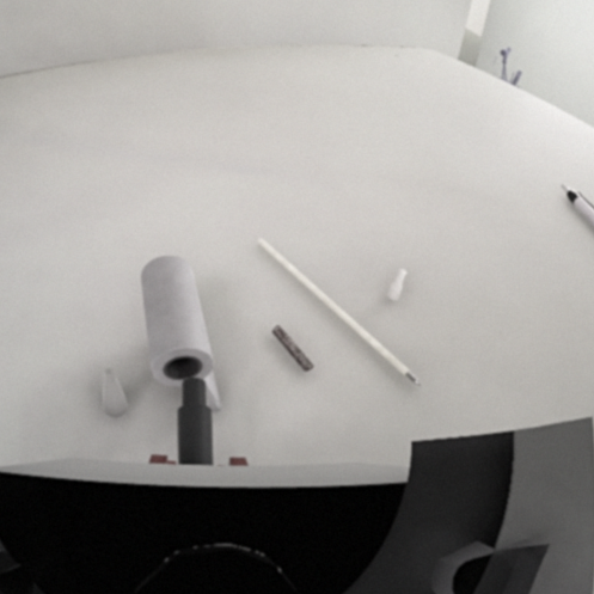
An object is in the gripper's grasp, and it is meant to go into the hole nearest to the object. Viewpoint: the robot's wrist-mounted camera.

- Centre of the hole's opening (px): (182, 368)
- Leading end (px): (193, 383)
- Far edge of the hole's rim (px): (184, 378)
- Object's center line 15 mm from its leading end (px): (194, 432)
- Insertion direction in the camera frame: [-0.24, -0.62, 0.75]
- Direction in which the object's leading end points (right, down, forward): [-0.08, -0.69, 0.72]
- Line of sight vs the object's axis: 59°
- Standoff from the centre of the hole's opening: 10 mm
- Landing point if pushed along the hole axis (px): (188, 355)
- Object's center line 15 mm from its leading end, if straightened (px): (203, 429)
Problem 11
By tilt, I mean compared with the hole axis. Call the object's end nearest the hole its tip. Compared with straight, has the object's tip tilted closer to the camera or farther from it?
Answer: Closer to the camera.
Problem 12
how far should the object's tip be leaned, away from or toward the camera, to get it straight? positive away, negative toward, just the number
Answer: +4°
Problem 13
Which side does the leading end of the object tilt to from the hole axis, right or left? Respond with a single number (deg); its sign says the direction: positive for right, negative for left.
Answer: 9
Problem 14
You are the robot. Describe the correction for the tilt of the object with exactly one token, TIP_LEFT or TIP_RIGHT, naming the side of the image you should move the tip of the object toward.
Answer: TIP_LEFT
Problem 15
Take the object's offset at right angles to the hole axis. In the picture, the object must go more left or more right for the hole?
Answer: More left
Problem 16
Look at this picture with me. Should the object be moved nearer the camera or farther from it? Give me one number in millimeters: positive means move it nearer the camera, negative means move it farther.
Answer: -5 mm
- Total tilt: 10°
